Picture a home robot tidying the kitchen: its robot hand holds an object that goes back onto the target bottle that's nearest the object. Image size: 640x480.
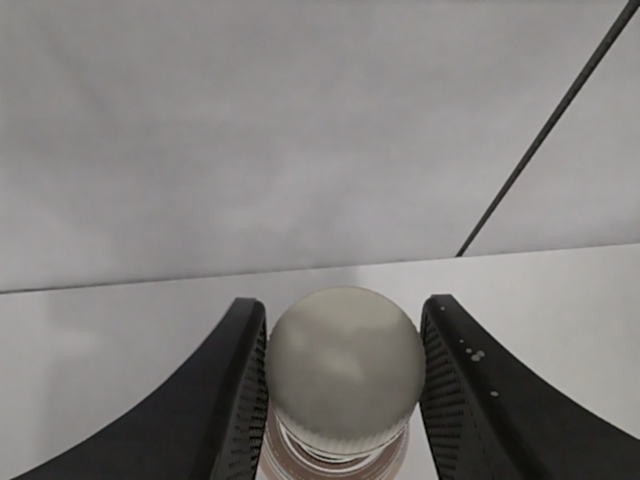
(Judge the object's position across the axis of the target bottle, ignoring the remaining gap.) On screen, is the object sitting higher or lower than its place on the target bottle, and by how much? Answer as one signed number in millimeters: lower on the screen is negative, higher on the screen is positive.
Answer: +6 mm

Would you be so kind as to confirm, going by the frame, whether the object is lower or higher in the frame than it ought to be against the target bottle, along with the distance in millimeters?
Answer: Higher, 6 mm

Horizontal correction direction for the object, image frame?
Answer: left

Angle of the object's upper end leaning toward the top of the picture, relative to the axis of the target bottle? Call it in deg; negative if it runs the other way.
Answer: 11

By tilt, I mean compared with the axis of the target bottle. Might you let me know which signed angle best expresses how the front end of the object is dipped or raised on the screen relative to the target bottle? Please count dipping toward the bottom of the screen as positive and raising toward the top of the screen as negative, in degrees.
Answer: +11°

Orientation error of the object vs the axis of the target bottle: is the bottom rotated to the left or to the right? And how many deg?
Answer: 0°

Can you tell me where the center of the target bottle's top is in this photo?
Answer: (336, 409)

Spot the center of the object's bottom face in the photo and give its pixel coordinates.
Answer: (343, 381)

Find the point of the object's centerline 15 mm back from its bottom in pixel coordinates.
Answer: (345, 356)

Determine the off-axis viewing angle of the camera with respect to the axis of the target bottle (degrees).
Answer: 4°

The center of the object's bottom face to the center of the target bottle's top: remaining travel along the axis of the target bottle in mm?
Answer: Can't tell exactly when looking along the axis: roughly 1 to 15 mm. A side view would settle it.

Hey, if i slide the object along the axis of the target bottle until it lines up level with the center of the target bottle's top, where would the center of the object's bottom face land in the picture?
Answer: (342, 382)

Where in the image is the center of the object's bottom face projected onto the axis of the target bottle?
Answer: (337, 408)

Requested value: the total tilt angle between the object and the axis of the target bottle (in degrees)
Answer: 11°
